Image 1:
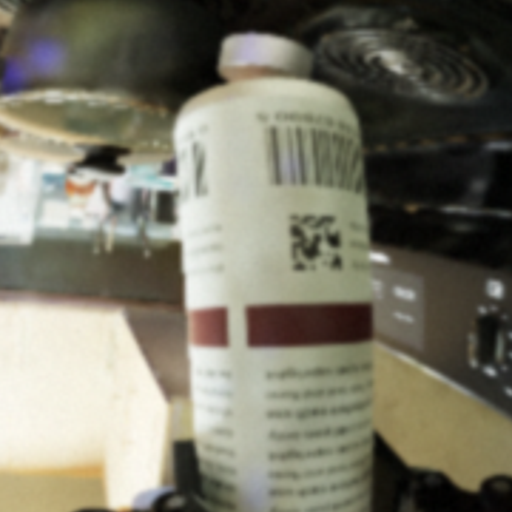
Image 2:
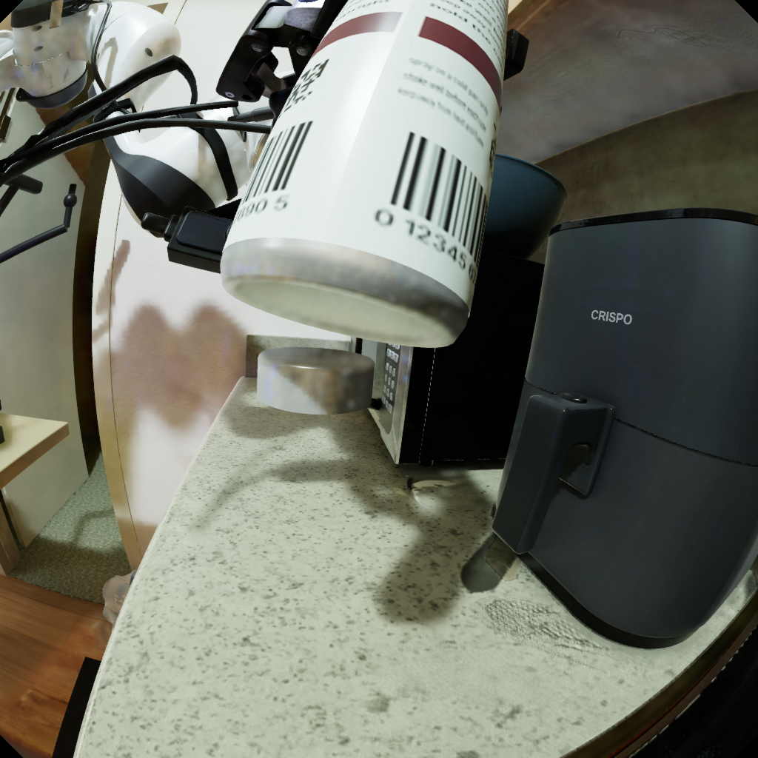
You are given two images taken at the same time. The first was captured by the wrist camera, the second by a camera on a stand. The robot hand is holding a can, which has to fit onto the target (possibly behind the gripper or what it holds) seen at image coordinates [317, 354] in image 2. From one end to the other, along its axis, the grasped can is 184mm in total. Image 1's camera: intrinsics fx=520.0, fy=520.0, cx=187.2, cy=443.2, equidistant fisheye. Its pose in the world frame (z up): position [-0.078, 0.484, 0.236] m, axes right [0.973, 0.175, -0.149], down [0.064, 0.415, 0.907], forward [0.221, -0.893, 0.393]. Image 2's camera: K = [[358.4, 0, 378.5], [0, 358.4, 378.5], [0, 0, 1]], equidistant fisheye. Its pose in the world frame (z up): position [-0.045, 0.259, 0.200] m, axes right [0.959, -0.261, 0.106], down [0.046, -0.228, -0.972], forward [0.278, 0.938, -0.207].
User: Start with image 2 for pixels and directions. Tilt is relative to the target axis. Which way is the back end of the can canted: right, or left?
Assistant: It's canted right.

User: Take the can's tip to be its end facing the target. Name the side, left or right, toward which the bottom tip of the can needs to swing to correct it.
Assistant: right

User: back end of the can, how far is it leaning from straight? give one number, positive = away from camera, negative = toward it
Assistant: +12°

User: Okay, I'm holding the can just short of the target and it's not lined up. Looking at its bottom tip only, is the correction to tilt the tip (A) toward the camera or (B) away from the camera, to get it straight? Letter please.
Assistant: B

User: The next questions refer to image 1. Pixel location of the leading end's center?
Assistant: [264, 111]

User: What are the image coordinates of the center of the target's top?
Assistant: [263, 79]

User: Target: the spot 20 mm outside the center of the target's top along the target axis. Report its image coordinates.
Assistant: [252, 143]

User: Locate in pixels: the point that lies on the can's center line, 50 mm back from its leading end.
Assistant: [278, 274]

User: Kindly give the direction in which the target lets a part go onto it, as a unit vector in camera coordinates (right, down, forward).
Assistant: [0.15, -0.91, -0.39]

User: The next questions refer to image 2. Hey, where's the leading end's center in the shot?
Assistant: [336, 318]

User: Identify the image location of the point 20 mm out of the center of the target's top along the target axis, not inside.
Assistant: [325, 264]

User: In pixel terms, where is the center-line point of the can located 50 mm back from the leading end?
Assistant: [389, 133]

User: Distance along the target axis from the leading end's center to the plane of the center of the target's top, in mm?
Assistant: 8 mm

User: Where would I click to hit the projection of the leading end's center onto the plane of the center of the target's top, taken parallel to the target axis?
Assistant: [333, 358]

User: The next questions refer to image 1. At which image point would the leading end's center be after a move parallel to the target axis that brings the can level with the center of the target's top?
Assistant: [269, 85]

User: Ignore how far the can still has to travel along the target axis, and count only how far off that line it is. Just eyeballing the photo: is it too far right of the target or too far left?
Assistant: It's too far right.

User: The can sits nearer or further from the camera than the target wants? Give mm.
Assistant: Further, 5 mm.

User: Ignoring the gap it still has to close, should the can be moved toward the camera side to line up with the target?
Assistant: Yes

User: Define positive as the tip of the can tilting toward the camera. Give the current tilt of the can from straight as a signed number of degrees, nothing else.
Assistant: -8

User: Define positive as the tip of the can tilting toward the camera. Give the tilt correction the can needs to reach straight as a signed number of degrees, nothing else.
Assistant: 8
